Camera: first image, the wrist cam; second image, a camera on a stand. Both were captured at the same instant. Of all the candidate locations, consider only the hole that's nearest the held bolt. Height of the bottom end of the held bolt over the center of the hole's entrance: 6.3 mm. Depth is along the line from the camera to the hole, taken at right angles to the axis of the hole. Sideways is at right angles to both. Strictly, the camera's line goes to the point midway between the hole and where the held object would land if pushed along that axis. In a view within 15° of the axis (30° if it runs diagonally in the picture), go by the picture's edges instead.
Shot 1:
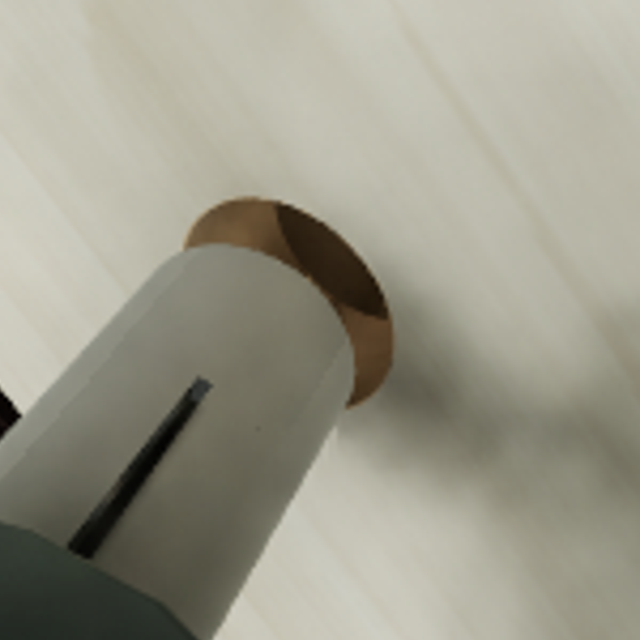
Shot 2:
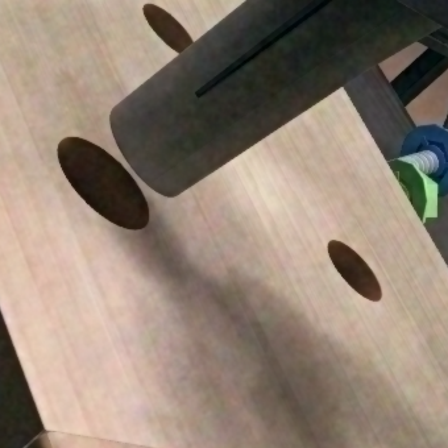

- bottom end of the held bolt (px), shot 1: x=248, y=343
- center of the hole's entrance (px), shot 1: x=285, y=308
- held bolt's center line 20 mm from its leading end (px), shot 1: x=102, y=544
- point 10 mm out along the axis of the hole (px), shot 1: x=202, y=390
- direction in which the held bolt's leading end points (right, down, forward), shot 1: [0.32, -0.61, 0.72]
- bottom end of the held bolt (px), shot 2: x=144, y=152
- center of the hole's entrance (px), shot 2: x=104, y=182
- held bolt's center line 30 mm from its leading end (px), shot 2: x=330, y=16
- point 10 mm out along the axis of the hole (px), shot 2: x=153, y=133
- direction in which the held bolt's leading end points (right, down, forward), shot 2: [-0.73, 0.48, 0.49]
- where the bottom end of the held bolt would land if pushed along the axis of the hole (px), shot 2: x=113, y=183
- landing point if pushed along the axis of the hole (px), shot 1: x=299, y=292

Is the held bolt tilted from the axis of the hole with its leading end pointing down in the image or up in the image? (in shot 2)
up

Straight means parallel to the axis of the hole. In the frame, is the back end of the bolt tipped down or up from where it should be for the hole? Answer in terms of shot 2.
down

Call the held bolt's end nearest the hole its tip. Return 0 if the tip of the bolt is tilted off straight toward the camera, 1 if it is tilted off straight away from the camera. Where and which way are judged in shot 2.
0

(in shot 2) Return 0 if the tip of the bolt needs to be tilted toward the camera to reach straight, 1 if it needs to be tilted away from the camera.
1

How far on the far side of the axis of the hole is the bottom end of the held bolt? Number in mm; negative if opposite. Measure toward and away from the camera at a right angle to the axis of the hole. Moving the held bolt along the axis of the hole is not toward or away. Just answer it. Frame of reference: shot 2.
+1.8
